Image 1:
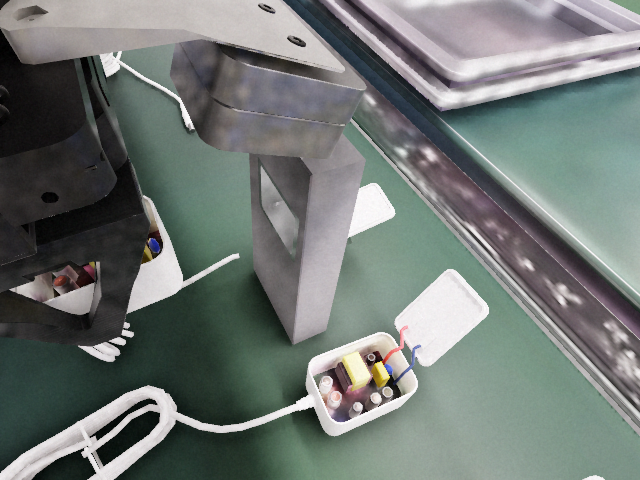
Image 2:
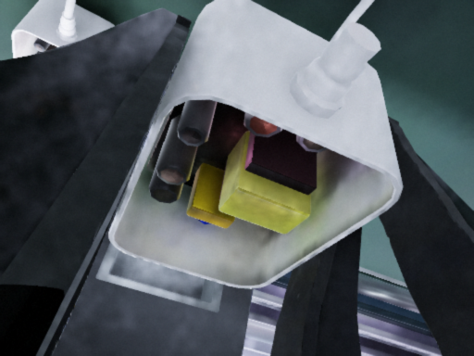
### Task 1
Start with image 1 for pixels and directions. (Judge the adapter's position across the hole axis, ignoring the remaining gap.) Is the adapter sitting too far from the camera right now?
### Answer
No

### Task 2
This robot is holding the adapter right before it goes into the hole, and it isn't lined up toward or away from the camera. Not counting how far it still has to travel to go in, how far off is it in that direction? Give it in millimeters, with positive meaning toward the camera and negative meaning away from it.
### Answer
+7.5 mm

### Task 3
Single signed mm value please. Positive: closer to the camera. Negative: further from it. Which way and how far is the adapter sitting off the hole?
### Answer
7.5

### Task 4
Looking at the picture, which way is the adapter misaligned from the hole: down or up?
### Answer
Up

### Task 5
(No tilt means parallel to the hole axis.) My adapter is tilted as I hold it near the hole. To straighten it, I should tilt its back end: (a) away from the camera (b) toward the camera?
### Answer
b

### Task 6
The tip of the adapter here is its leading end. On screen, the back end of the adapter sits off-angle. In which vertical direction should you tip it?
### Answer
Up

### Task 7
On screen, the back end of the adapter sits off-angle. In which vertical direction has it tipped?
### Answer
Down
